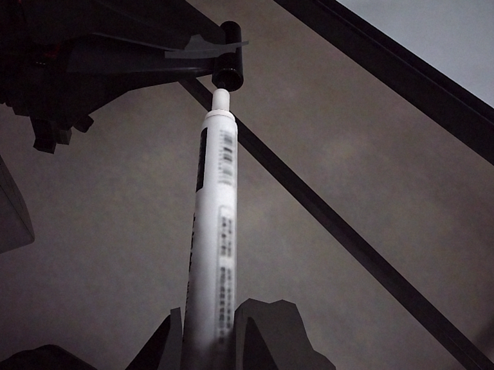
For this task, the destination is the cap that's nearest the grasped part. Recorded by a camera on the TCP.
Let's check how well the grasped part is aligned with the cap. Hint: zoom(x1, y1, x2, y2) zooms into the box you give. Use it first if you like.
zoom(170, 50, 270, 150)
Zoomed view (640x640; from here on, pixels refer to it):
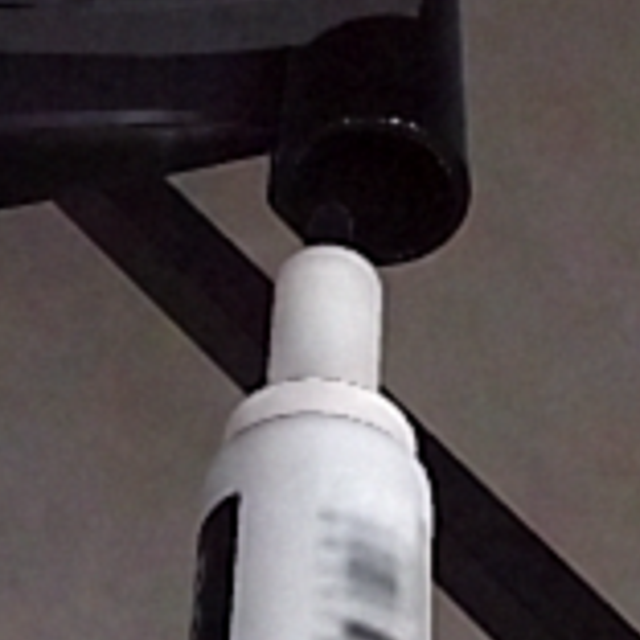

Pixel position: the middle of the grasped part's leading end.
[331, 208]

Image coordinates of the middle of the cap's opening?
[372, 196]

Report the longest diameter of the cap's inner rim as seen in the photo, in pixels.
161 px

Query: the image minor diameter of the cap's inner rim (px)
123 px

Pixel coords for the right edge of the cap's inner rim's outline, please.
[453, 201]

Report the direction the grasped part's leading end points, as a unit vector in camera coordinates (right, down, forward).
[-0.01, -0.85, 0.52]

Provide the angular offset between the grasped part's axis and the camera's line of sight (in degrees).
42°

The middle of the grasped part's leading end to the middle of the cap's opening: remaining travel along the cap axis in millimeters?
1.6 mm

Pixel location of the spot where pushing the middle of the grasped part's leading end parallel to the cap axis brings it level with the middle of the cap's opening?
[332, 192]

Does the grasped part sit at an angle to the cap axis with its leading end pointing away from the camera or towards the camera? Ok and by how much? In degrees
Away, 1°
